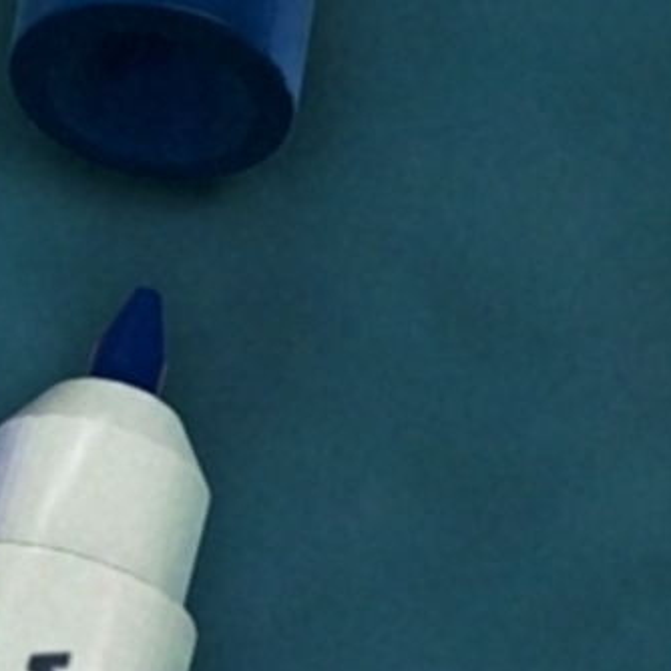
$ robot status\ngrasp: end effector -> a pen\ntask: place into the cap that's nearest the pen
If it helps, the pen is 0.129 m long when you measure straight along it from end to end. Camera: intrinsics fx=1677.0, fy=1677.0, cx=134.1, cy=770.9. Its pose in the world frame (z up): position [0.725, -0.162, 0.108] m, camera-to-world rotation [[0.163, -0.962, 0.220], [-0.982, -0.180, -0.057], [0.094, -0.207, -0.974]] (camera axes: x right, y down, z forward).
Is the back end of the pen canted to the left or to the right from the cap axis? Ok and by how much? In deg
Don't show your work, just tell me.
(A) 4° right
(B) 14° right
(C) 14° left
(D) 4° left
D

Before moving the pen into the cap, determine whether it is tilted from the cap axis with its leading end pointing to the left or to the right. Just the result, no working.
right

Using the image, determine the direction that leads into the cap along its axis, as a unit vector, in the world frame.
[1.00, 0.00, 0.01]

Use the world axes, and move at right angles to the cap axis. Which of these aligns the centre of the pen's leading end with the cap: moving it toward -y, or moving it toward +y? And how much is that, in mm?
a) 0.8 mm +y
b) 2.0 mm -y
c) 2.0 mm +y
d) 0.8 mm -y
c

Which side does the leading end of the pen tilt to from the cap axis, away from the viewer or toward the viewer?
away

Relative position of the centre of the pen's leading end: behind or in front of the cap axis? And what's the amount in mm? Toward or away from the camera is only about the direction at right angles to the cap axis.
6.9 mm in front

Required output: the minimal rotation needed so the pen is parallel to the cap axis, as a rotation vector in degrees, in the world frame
[0, -3, 4]
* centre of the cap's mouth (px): (149, 101)
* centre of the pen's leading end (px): (146, 296)
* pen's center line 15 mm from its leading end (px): (85, 521)
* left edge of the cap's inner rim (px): (46, 80)
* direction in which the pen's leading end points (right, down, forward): [0.24, -0.93, 0.27]
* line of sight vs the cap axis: 56°
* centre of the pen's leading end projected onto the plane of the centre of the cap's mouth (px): (192, 42)
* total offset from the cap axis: 7.2 mm
